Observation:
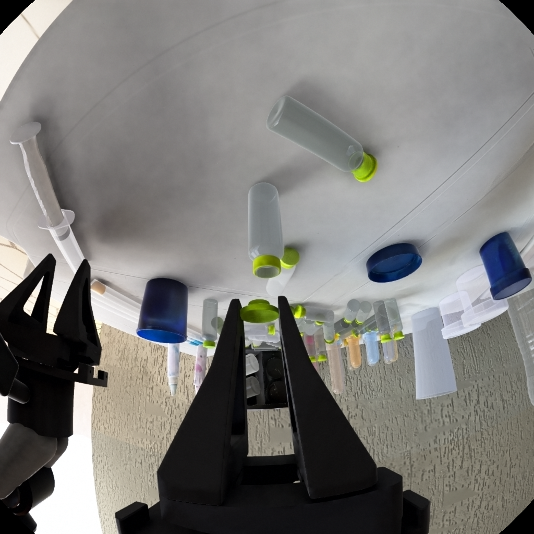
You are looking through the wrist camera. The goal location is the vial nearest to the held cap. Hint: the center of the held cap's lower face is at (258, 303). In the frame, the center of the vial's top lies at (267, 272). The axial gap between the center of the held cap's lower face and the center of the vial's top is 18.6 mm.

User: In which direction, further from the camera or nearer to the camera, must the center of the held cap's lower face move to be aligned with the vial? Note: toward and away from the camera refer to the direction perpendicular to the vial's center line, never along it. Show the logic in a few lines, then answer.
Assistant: Leading end at (258, 303), vial at (267, 272)
Gap along the axis ≈ 18.6 mm
Pushed straight on, it lands at (257, 267)
Its miss has a component of 5.2 px nearer to the camera
Scale that way ≈ 1.01 px/mm
Offset = 5.2 / 1.01 = 5.1 mm
So: further
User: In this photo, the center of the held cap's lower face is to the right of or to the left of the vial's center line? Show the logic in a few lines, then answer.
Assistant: Leading end at (258, 303), vial at (267, 272)
Gap along the axis ≈ 18.6 mm
Pushed straight on, it lands at (257, 267)
Its miss has a component of 9.4 px to the left
Scale that way ≈ 2.03 px/mm
Offset = 9.4 / 2.03 = 4.6 mm
So: left
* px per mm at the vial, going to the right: 2.0
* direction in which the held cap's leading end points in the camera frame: [-0.05, -0.85, 0.53]
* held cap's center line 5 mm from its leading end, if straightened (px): (259, 313)
